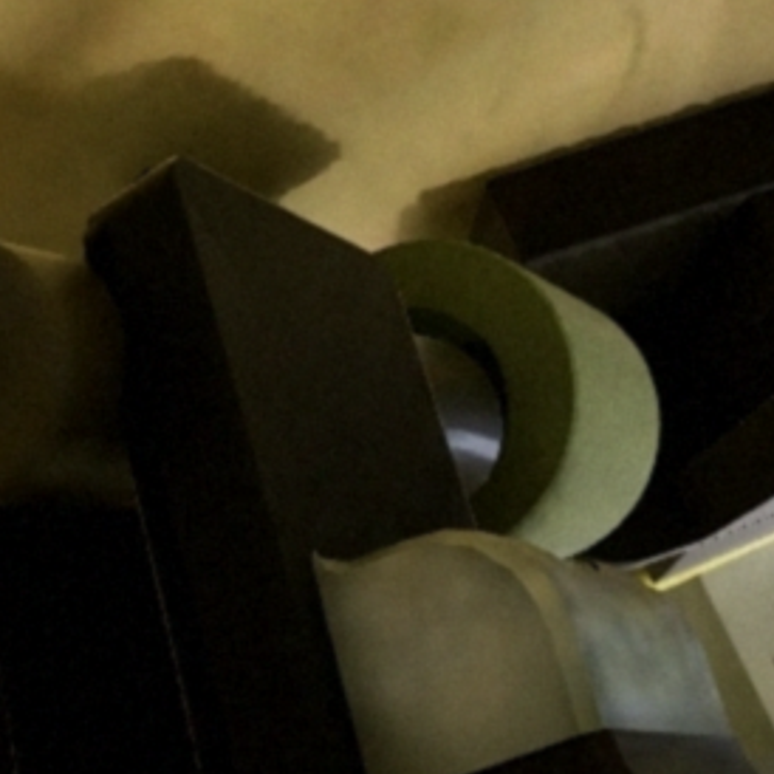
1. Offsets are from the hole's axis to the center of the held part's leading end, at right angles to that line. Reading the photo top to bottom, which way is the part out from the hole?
Toward the bottom

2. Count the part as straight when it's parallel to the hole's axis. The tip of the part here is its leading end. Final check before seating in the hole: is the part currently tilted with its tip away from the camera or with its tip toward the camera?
It is tilted with its tip 4° toward the camera.

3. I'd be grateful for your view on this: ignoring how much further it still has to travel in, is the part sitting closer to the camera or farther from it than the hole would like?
closer

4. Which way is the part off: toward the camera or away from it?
Toward the camera, 3.3 mm.

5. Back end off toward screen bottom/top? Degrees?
Toward screen bottom, 3°
